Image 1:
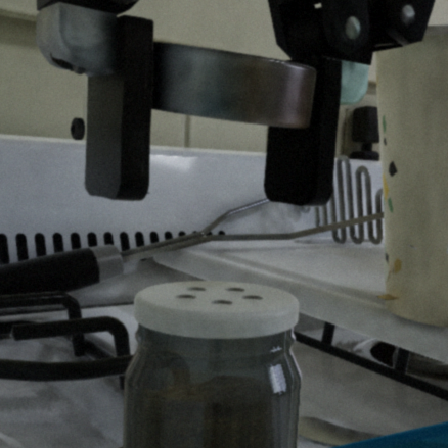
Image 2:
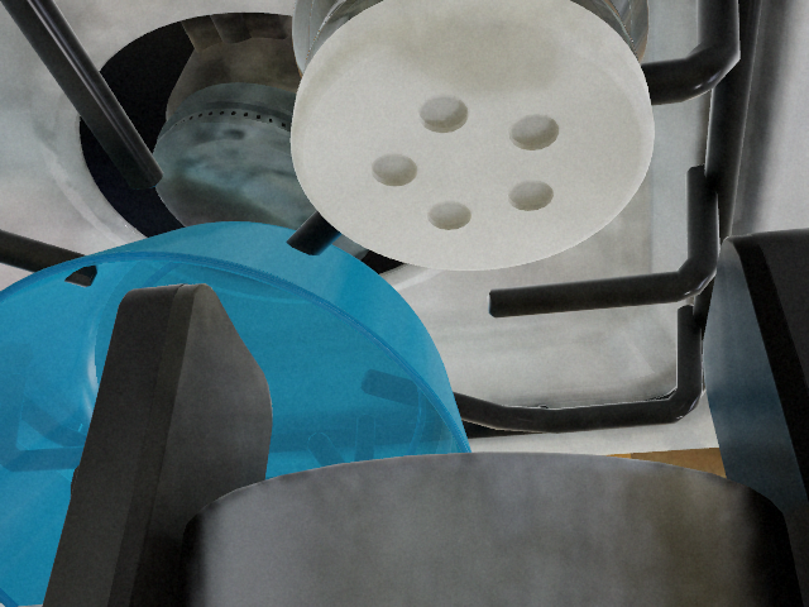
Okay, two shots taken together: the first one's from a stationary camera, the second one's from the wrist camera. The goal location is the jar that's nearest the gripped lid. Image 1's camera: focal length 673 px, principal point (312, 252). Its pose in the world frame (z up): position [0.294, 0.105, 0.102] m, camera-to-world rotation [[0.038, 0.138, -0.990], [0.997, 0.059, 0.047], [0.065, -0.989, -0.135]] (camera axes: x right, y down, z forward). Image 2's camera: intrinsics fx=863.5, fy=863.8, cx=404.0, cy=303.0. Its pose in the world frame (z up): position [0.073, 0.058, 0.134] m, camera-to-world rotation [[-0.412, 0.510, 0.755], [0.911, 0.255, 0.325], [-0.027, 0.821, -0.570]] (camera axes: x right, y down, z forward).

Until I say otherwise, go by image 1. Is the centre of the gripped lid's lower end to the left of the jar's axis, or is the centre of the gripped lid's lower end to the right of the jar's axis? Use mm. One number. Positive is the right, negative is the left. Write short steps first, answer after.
Leading end at (218, 115), jar at (218, 294)
Gap along the axis ≈ 42.9 mm
Pushed straight on, it lands at (210, 291)
Its miss has a component of 7.7 px to the left
Scale that way ≈ 4.13 px/mm
Offset = 7.7 / 4.13 = 1.9 mm
Answer: -1.9

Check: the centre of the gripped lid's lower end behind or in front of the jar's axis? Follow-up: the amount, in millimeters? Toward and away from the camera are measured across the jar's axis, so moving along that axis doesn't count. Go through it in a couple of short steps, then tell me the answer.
Image 1: leading end at (218, 115), jar at (218, 294)
Image 2: leading end at (477, 539), jar at (470, 168)
Let g be the gap along the axis, d the offset away from image 1's camera, and s the offset to the right in image 1
s ≈ -1.9 mm
In image 1 it looks 42.8 mm out along the axis: 0.98 g + 0.2 d = 42.8
In image 2 it looks 28.0 mm out along the axis: 0.72 g - 0.63 d + 0.27 s = 28.0
Solving: g = 42.9 mm, d = 3.8 mm
Answer: 3.8 mm behind

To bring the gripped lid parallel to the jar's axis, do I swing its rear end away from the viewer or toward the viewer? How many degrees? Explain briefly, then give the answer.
Leading end at (218, 115)
10 mm back along its center line: (223, 72)
If it were straight, that would be at (220, 72)
The difference has a component of 0.5 px toward the viewer
At about 0.5 px/mm, that's 0.5 / 0.5 = 1.0 mm
Its rear end leans asin(1.0 / 10) = 6° that way, so its leading end points away from the viewer
Answer: 6° away

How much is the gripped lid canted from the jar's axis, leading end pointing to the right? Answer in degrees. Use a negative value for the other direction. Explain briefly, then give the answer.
Leading end at (218, 115)
10 mm back along its center line: (223, 72)
If it were straight, that would be at (220, 72)
The difference has a component of 2.7 px to the right
At about 4.28 px/mm, that's 2.7 / 4.28 = 0.6 mm
Its rear end leans asin(0.6 / 10) = 3° that way, so its leading end points to the left
Answer: -3
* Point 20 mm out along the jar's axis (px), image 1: (222, 212)
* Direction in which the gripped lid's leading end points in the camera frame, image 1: [-0.14, 0.97, 0.22]
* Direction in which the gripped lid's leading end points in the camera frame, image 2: [0.00, -0.88, 0.47]
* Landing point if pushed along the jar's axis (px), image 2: (468, 138)

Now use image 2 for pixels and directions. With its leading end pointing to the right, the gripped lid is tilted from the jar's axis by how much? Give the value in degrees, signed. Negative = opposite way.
-1

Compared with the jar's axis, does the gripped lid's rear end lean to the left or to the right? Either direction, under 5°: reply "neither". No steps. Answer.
neither
